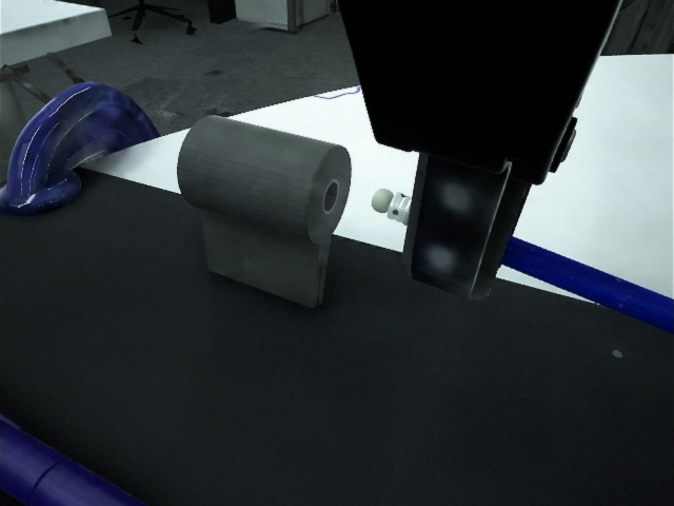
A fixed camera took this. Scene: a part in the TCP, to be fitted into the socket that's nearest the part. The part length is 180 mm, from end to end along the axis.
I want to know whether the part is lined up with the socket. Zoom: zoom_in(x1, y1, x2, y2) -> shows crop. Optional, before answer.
zoom_in(280, 130, 410, 260)
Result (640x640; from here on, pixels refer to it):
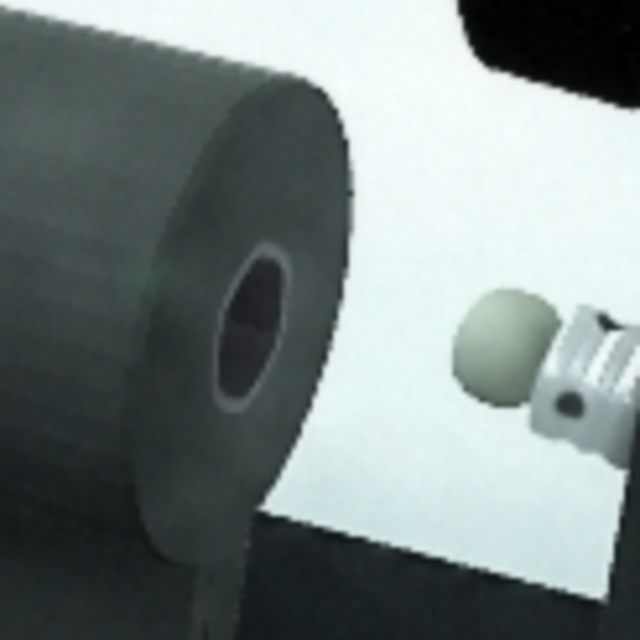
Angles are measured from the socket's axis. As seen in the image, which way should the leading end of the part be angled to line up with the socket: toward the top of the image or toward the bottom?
bottom
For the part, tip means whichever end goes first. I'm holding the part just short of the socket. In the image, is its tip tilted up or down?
Up
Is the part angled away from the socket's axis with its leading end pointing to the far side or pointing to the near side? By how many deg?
3 degrees to the near side
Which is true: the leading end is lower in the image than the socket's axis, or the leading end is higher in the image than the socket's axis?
Higher
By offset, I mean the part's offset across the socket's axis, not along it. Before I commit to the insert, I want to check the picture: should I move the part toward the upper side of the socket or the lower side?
Move it toward the lower side in the picture.
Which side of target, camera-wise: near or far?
Near.
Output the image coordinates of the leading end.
[457, 328]
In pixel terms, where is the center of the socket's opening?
[251, 328]
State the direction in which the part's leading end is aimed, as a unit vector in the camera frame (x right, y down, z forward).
[-0.88, -0.39, 0.25]
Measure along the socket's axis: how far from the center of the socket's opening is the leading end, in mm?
11.6 mm
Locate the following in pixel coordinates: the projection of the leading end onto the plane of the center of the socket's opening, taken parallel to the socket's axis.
[253, 274]
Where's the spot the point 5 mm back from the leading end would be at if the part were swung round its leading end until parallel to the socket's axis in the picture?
[549, 353]
